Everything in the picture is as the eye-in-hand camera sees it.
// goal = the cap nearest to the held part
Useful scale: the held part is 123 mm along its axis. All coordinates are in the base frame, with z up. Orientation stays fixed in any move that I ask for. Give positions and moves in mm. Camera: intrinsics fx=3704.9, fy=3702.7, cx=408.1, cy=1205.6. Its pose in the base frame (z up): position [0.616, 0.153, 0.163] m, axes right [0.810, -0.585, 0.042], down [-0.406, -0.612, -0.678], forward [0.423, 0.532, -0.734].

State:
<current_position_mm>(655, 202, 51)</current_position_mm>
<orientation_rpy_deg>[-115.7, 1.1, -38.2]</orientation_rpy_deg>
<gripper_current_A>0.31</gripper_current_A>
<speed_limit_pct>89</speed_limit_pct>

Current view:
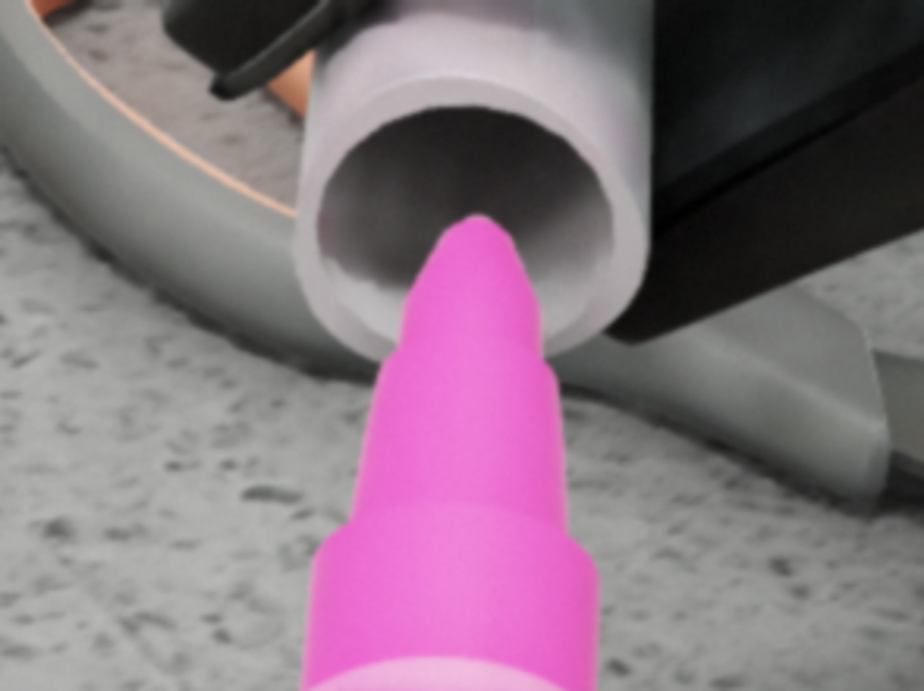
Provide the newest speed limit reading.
89%

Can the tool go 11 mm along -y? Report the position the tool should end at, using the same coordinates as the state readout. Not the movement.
(655, 191, 51)
